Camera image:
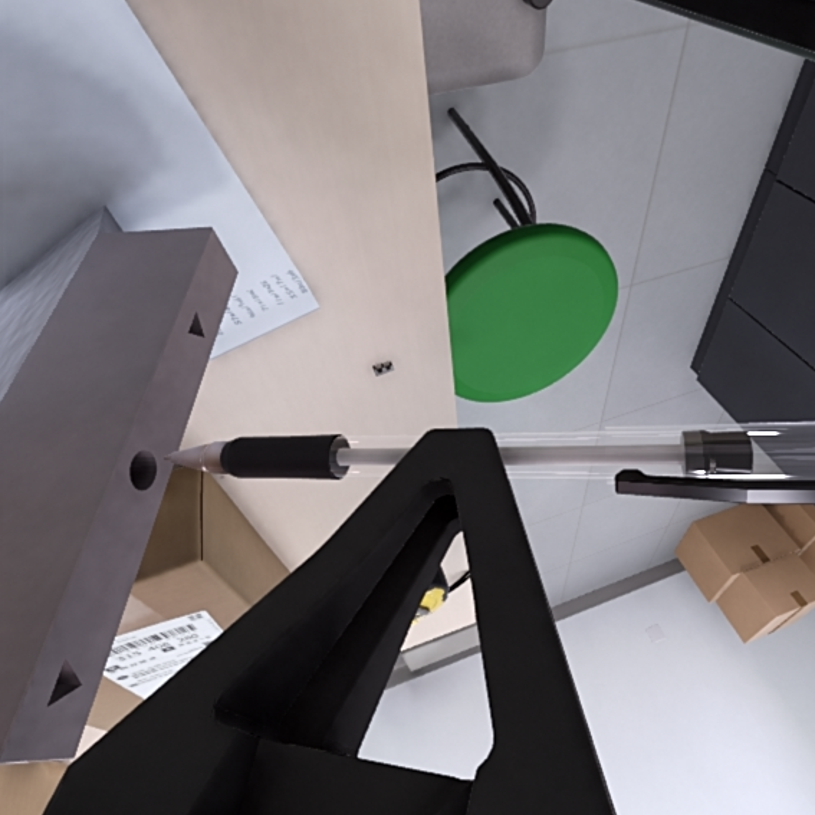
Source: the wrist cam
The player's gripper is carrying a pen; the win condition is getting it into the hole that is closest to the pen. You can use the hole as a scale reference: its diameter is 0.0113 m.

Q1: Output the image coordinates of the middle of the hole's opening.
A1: (143, 470)
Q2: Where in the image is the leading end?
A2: (164, 457)
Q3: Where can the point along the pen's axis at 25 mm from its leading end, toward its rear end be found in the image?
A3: (242, 457)
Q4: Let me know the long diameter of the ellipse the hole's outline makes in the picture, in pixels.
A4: 41
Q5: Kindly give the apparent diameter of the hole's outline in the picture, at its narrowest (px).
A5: 27
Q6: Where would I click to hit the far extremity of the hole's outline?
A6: (156, 469)
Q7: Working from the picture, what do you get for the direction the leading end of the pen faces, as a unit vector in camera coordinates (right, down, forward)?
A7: [-0.95, 0.04, 0.31]
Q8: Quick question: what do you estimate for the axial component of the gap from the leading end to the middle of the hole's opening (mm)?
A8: 11
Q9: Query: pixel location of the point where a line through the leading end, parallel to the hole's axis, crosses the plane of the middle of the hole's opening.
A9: (126, 458)
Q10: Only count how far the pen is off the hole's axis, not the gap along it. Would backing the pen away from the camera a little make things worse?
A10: No
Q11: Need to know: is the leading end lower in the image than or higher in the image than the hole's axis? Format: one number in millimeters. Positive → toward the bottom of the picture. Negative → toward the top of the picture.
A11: -3
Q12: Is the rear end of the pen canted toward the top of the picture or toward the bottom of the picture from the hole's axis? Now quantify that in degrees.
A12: 1° down
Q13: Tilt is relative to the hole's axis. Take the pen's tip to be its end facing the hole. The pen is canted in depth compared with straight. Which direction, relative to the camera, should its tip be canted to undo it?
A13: Toward the camera
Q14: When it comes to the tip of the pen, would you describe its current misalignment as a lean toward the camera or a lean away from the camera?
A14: Away
